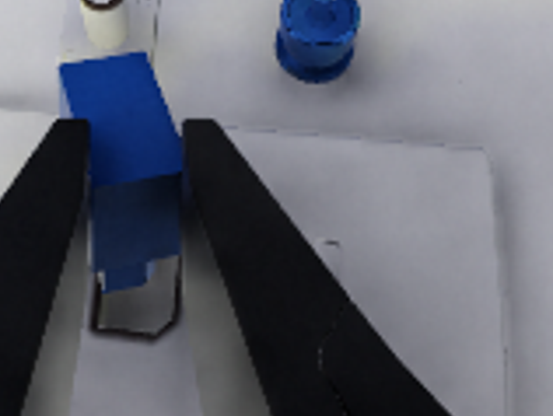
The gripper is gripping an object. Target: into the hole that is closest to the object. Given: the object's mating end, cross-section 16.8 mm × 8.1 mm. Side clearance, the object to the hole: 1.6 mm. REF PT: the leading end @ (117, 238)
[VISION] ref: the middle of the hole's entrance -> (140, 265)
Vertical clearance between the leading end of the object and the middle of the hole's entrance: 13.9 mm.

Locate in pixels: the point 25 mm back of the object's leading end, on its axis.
(120, 120)
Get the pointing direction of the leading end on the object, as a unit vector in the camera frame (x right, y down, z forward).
[-0.03, 0.76, 0.65]
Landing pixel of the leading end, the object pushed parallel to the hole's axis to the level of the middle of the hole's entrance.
(125, 263)
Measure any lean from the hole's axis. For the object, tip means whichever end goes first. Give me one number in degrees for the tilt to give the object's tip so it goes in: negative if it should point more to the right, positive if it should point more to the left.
-10°
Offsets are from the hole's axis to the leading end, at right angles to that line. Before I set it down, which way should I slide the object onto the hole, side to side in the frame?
Right
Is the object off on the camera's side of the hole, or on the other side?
the other side
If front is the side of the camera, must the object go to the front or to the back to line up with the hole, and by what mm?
To the front, 0.9 mm.
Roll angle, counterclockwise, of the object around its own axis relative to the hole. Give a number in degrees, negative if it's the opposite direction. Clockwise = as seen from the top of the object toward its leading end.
21
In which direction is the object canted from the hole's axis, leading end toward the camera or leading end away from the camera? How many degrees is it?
Toward, 17 degrees
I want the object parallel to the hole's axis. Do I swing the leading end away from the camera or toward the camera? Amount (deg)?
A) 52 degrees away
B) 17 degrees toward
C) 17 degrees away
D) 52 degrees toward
C
